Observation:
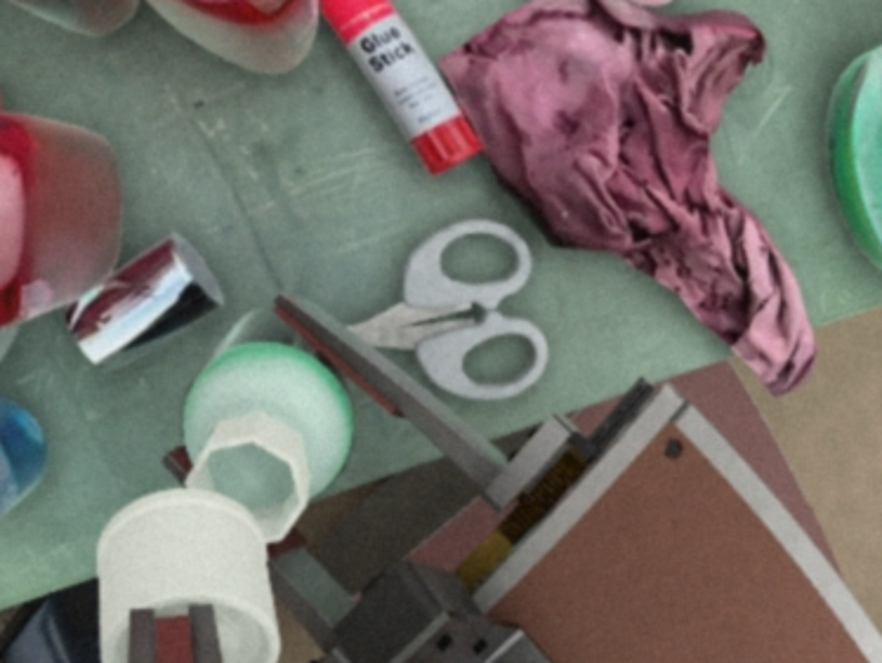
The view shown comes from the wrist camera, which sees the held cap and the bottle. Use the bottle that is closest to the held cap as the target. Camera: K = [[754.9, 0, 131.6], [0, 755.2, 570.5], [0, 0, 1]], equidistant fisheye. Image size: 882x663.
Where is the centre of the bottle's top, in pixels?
x=245, y=493
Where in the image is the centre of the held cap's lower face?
x=180, y=551
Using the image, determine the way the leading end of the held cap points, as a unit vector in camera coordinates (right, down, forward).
[-0.02, -0.69, 0.73]
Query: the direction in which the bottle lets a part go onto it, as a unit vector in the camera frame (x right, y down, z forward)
[0.26, -0.47, 0.84]
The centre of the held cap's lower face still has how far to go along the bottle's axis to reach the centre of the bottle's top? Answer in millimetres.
22 mm
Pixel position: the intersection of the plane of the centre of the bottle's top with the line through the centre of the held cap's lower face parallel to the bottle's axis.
x=202, y=503
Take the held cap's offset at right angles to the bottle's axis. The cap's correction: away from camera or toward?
Toward the camera.
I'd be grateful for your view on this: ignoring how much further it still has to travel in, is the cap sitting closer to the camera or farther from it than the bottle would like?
farther
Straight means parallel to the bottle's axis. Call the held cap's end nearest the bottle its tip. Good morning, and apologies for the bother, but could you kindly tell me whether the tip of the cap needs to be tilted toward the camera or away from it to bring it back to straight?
Away
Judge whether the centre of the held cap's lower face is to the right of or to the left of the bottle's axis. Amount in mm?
left, 8 mm
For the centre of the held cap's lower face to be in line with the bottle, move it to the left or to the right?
right
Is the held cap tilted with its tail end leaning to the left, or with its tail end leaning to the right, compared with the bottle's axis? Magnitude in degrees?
right, 19.0°
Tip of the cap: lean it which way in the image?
Right
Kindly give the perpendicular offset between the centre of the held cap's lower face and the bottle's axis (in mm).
10 mm
